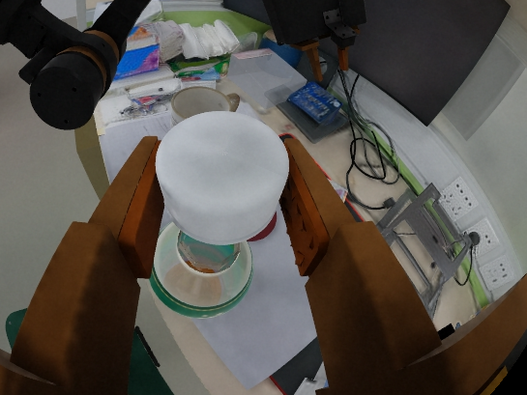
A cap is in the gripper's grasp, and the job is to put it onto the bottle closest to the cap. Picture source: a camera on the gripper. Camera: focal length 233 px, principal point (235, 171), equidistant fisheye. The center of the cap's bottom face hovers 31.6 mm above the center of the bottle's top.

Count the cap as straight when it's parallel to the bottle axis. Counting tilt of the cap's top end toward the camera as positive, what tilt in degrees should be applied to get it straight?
-2°

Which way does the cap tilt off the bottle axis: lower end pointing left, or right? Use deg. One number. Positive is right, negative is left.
8

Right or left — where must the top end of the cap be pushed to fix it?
It must be pushed to the right.
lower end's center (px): (221, 191)
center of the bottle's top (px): (211, 235)
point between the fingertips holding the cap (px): (220, 158)
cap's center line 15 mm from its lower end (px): (222, 154)
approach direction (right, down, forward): [-0.22, 0.58, 0.78]
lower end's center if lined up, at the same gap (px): (227, 193)
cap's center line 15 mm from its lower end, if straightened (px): (233, 155)
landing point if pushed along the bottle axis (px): (207, 233)
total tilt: 9 degrees
